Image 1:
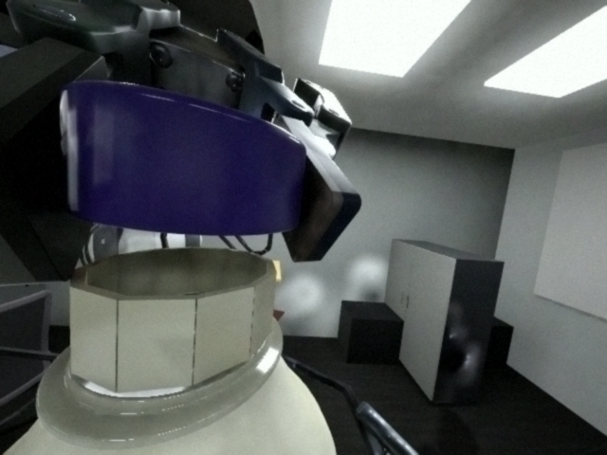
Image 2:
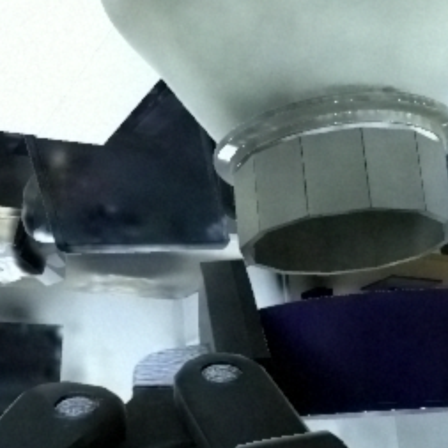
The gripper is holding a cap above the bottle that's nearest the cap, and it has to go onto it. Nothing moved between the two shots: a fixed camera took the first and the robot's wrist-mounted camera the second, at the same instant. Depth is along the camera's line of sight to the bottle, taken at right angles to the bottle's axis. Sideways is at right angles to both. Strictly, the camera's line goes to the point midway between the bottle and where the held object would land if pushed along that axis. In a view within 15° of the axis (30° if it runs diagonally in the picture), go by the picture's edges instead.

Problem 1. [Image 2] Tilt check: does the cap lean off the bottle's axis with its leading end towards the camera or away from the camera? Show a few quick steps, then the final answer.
If it were straight, the cap would be seen about 77° from end-on
It's seen about 83° from end-on
Its back end leans 83 - 77 = 6° away from the camera, so its leading end points towards the camera
Answer: Towards

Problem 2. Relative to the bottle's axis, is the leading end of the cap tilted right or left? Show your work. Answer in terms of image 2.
Leading end at [368, 306]
10 mm back along its center line: [374, 369]
If it were straight, that would be at [376, 368]
The difference has a component of 2.0 px left
At about 6.5 px/mm, that's 2.0 / 6.5 = 0.3 mm
Its back end leans asin(0.3 / 10) = 2° that way, so its leading end points right
Answer: Right

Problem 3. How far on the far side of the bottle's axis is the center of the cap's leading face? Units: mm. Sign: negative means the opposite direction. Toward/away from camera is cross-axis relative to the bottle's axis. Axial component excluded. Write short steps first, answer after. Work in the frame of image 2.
Image 2: leading end at [368, 306], bottle at [347, 244]
Image 1: leading end at [206, 212], bottle at [193, 263]
Let g be the gap along the axis, d the offset away from image 2's camera, and s the offset to the right in image 2
s ≈ 2.2 mm
In image 2 it looks 10.1 mm out along the axis: 0.96 g + 0.29 d = 10.1
In image 1 it looks 10.7 mm out along the axis: 0.96 g - 0.26 d + 0.07 s = 10.7
Solving: g = 10.8 mm, d = -0.8 mm
Answer: -0.8
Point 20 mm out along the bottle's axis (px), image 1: [198, 167]
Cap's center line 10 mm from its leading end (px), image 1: [209, 165]
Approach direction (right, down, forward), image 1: [-0.10, 0.99, 0.09]
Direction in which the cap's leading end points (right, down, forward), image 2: [-0.05, -0.98, 0.19]
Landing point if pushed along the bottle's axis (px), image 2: [360, 242]
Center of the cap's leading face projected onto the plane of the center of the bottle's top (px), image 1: [203, 261]
